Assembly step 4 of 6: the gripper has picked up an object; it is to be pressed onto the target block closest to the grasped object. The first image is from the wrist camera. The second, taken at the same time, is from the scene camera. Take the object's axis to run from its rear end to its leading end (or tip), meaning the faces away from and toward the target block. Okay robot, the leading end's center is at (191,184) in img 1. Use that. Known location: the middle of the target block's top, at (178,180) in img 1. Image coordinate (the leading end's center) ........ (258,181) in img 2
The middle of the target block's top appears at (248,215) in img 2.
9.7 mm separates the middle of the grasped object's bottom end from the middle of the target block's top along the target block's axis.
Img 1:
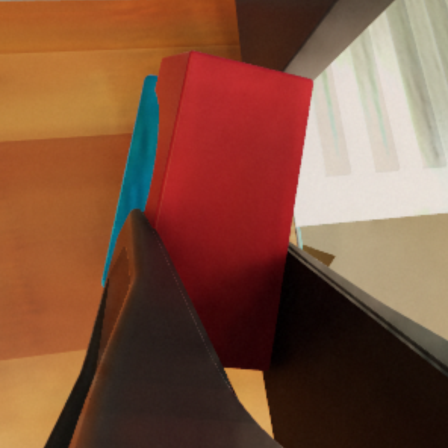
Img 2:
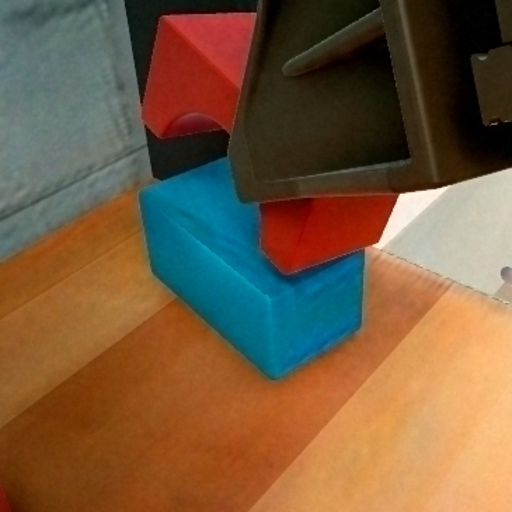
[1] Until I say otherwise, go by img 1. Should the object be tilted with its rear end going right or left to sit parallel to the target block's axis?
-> Left
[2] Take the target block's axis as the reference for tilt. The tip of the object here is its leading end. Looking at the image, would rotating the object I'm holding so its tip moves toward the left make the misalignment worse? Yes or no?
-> Yes
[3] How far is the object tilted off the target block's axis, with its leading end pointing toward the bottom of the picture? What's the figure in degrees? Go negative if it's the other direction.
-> -15
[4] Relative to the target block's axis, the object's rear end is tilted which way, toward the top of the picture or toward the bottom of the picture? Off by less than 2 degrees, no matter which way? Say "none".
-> Down
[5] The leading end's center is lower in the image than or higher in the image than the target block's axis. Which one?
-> Lower
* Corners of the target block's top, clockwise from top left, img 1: (145,72), (243,91), (216,307), (99,288)
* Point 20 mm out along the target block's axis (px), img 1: (185,172)
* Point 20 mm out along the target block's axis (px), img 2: (243,146)
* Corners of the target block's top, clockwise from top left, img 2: (134,188), (232,151), (368,244), (269,297)
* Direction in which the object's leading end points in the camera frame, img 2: [-0.38, 0.74, 0.55]
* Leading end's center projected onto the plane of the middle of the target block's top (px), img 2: (260,213)
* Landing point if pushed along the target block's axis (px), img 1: (187,187)
